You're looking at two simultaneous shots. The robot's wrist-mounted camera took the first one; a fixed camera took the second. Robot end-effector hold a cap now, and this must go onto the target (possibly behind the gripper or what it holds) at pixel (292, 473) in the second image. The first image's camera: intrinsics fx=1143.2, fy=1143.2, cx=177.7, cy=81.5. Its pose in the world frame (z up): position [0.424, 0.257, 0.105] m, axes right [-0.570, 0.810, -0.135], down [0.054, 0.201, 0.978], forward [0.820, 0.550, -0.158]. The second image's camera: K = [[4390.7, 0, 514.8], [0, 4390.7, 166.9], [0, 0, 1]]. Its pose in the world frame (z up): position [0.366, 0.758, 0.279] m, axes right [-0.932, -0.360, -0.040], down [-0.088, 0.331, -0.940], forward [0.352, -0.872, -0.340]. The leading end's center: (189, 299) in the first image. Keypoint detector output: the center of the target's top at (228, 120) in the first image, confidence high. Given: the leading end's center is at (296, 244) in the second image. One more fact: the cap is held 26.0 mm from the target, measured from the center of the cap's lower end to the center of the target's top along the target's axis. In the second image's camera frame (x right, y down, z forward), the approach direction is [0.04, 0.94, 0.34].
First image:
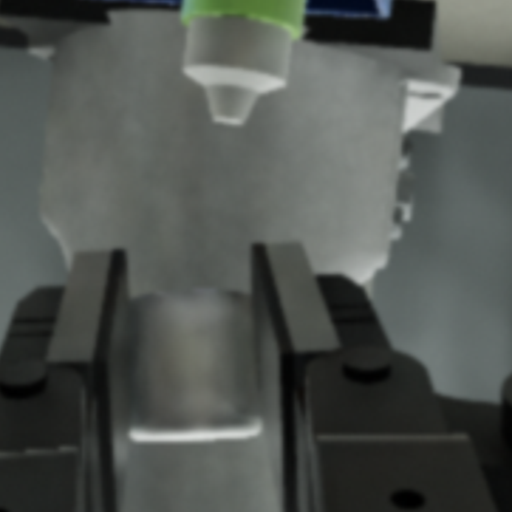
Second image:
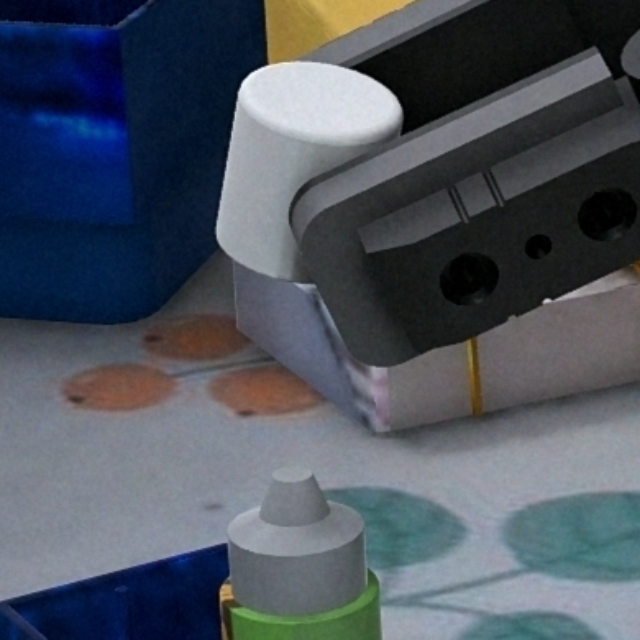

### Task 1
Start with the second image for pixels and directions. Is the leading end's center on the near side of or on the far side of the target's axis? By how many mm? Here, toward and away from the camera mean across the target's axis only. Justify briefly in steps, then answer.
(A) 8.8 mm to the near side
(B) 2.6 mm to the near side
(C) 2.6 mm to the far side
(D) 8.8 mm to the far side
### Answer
The second image: leading end at (296, 244), target at (292, 473)
The first image: leading end at (189, 299), target at (228, 120)
Let g be the gap along the axis, d the offset away from the second image's camera, and s the offset to the right in the second image
s ≈ 2.0 mm
In the second image it looks 24.8 mm out along the axis: 0.92 g + 0.4 d = 24.8
In the first image it looks -2.1 mm across the axis (right is positive): -0.98 d + 0.2 s = -2.1
Solving: g = 25.8 mm, d = 2.6 mm
Final answer: C

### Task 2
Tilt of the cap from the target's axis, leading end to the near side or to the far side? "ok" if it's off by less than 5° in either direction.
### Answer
far side

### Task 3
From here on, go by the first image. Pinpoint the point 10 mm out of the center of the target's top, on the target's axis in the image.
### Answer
(219, 189)

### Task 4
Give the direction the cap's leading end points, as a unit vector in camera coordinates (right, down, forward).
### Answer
[-0.04, -0.94, 0.33]

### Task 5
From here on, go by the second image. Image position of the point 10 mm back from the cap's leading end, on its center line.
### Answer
(310, 164)

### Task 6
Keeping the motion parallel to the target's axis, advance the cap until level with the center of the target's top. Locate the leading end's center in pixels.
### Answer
(309, 463)

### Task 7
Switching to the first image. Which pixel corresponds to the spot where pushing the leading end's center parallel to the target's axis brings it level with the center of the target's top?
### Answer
(213, 116)
